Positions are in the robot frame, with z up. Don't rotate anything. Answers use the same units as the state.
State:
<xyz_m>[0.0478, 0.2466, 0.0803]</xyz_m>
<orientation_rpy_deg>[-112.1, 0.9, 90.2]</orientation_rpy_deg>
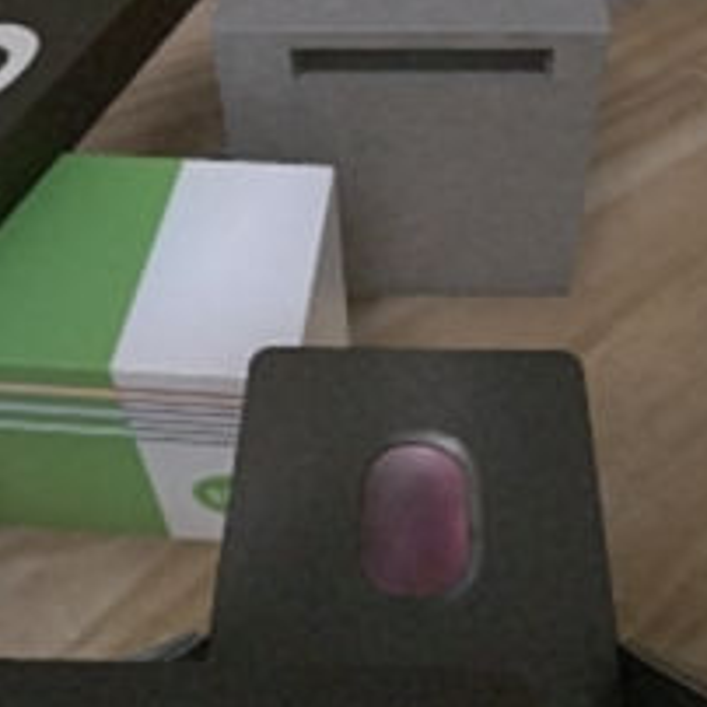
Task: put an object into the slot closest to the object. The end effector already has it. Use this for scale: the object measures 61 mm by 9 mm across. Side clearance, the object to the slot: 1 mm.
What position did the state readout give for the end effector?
[0.0478, 0.2466, 0.0803]
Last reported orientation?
[-112.1, 0.9, 90.2]
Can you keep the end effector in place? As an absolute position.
[0.0478, 0.2466, 0.0803]
